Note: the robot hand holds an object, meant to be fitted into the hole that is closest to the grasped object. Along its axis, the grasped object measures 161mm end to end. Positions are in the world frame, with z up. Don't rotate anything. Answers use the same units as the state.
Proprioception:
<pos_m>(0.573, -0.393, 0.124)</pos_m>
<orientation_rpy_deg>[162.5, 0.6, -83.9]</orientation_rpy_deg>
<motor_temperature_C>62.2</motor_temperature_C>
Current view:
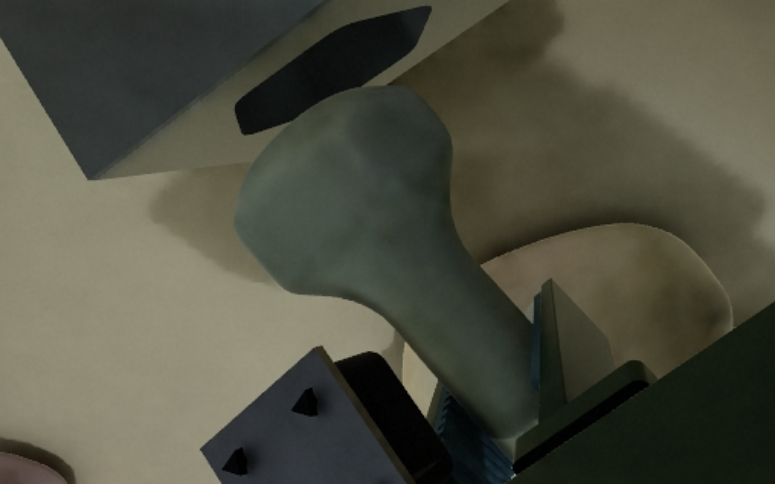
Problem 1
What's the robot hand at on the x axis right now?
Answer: 0.573 m

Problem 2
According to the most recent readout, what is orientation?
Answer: [162.5, 0.6, -83.9]
